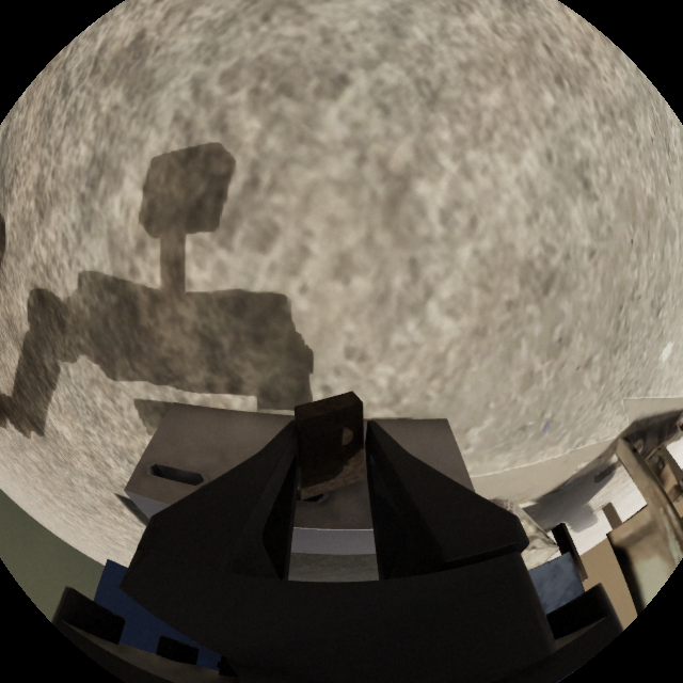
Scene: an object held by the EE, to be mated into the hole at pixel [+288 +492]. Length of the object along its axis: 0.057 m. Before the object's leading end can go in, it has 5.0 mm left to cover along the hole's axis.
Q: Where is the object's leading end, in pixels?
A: [333, 489]
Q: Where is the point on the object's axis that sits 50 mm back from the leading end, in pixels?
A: [330, 416]
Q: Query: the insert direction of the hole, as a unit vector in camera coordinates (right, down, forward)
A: [-0.07, 0.87, 0.49]
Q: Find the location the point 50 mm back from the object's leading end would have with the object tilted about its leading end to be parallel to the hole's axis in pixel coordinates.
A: [339, 422]
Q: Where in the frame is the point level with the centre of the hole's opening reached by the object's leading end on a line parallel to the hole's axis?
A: [332, 493]
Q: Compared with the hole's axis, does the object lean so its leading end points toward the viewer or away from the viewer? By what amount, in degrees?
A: toward, 3.9°
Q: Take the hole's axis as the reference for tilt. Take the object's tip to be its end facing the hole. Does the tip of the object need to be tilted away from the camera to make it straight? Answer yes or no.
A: yes
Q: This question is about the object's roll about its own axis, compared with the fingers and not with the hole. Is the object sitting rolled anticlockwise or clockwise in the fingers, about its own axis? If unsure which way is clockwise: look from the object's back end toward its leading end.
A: anticlockwise
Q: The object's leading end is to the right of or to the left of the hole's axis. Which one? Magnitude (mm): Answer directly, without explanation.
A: right, 22.9 mm
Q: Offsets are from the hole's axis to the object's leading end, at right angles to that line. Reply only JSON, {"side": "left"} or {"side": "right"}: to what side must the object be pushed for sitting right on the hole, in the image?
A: {"side": "left"}
